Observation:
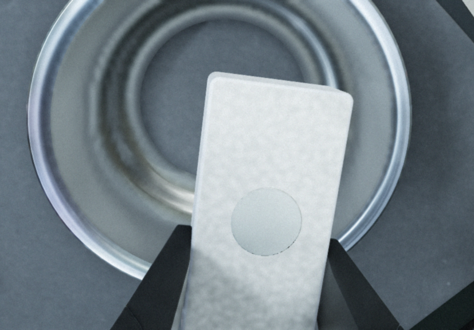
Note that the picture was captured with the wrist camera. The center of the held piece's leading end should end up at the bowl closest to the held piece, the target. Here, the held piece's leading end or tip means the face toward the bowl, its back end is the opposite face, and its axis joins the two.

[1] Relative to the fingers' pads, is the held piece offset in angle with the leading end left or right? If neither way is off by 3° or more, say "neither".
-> neither

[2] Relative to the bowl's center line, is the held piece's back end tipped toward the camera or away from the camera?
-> Toward

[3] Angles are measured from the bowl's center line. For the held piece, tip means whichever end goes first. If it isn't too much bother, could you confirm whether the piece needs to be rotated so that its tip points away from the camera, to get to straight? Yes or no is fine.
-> No
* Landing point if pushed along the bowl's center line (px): (249, 162)

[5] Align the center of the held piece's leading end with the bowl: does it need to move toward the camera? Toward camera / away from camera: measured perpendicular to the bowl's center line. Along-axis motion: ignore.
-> Yes

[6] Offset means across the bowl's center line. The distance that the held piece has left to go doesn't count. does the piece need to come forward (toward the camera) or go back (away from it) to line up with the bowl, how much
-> forward, 11 mm
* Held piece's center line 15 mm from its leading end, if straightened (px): (260, 220)
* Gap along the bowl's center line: 34 mm
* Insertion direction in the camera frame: [-0.10, -0.32, 0.94]
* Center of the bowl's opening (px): (227, 135)

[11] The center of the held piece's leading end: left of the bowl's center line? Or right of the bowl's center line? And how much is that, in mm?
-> Right, 6 mm

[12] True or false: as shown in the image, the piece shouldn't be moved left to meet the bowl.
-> False
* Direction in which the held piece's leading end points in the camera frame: [-0.14, -0.22, 0.97]
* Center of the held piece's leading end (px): (256, 199)
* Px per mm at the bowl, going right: 3.0
